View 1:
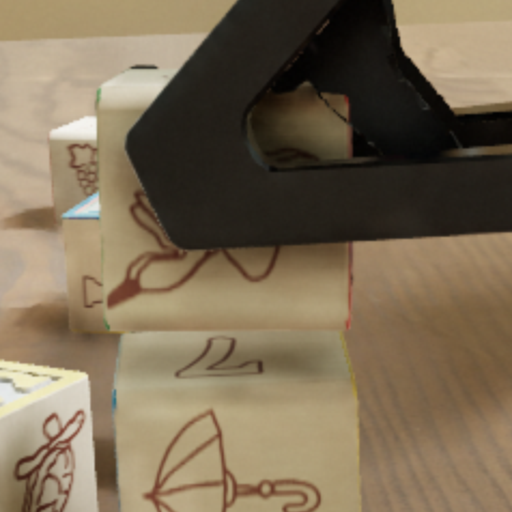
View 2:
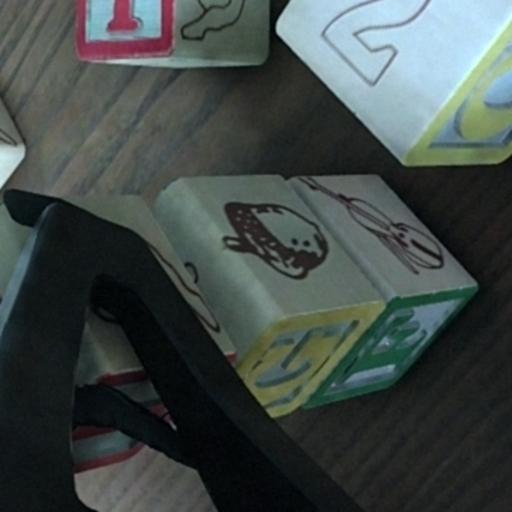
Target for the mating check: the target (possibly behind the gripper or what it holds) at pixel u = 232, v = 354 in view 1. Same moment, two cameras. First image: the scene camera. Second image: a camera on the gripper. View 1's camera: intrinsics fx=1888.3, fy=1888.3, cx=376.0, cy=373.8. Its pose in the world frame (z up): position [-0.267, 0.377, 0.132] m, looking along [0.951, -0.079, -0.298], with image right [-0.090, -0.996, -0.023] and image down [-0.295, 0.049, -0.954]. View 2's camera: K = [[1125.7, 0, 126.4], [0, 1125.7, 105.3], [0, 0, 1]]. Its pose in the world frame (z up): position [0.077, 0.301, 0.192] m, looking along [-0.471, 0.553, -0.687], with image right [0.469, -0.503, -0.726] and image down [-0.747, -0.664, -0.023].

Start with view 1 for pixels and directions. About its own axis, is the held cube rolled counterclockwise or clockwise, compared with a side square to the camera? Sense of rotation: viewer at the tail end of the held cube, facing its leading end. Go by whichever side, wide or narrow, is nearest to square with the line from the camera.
clockwise
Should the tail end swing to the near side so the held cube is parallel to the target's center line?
yes
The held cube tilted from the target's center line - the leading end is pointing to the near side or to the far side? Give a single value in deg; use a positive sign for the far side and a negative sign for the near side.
-4
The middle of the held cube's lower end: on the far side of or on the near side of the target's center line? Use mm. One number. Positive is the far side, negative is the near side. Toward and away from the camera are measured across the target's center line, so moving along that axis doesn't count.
-2
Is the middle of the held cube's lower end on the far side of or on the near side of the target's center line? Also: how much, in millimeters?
2 mm to the near side
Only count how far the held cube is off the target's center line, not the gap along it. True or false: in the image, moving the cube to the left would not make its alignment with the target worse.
True
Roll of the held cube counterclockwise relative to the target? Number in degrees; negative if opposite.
-5
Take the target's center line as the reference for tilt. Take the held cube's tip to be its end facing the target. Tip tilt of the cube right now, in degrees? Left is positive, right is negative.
+2°
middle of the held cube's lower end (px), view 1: [235, 310]
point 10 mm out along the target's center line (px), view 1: [229, 280]
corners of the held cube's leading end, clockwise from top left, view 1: [133, 289], [353, 288], [350, 334], [103, 335]
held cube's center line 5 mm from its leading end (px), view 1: [235, 272]
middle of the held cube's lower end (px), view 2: [139, 326]
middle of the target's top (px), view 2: [173, 309]
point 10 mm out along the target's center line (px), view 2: [128, 315]
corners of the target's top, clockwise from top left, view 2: [168, 178], [276, 322], [179, 442], [86, 297]
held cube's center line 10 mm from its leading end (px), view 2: [94, 332]
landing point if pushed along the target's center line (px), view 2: [168, 322]
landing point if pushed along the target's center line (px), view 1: [238, 359]
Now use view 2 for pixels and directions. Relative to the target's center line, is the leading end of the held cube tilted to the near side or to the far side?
far side
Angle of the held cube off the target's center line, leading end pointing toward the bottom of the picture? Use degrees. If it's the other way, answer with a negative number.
+1
